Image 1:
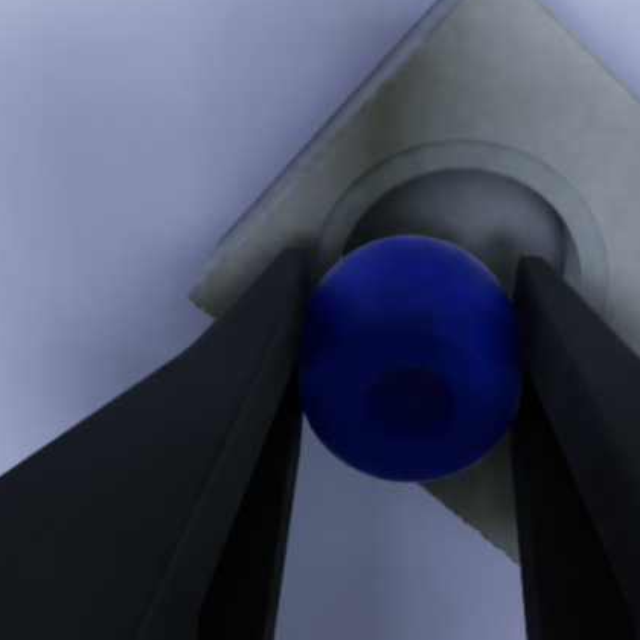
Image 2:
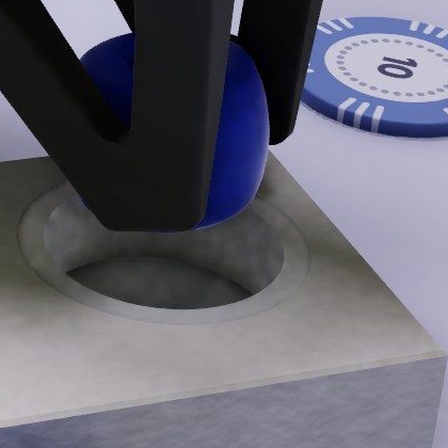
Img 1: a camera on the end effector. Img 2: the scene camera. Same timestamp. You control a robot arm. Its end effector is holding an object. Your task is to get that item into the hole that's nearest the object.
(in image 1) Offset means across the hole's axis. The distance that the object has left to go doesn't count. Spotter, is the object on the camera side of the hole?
No

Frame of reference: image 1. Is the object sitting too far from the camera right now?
Yes

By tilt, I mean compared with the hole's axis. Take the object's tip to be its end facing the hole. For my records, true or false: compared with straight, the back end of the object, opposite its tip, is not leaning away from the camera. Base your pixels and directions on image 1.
False

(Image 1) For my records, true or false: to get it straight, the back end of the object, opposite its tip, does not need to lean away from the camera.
True

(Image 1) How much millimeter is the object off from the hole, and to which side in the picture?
7 mm to the left
